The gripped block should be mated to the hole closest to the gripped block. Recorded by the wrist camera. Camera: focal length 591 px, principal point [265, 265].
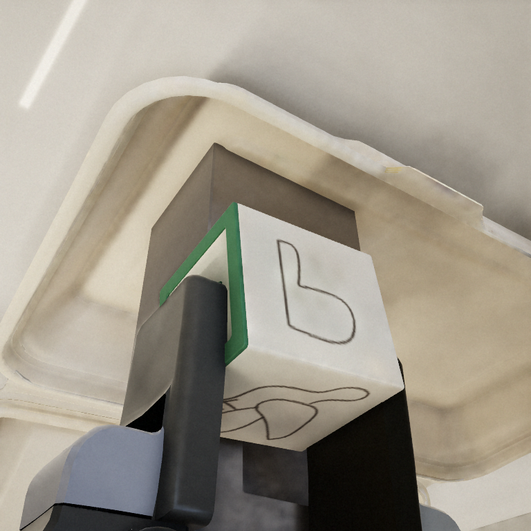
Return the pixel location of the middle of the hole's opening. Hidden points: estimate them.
[308, 433]

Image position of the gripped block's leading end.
[229, 370]

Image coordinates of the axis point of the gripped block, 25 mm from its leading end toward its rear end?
[301, 305]

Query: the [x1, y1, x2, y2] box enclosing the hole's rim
[240, 350, 376, 520]

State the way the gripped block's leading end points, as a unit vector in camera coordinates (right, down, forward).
[-0.54, 0.56, 0.63]

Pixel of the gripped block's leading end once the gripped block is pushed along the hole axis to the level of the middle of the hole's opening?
[221, 378]

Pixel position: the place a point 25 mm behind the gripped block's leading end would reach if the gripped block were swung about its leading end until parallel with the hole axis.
[303, 308]

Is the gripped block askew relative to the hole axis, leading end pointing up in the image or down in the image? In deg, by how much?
Down, 1°

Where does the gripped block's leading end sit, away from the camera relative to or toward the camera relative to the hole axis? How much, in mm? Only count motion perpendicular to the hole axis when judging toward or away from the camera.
Toward, 11.3 mm

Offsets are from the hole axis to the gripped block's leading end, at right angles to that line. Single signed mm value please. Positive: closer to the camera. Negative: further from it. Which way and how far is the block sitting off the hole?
11.3

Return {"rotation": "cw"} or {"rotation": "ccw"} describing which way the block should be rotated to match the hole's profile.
{"rotation": "cw"}

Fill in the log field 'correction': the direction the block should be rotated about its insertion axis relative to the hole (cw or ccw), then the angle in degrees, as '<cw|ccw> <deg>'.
cw 3

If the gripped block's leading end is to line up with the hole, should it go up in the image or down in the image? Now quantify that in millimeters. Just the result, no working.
Down, 19.6 mm

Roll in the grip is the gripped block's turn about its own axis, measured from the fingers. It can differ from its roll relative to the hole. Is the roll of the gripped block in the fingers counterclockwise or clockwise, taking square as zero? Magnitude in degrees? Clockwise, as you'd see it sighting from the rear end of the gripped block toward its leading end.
Counterclockwise, 4°
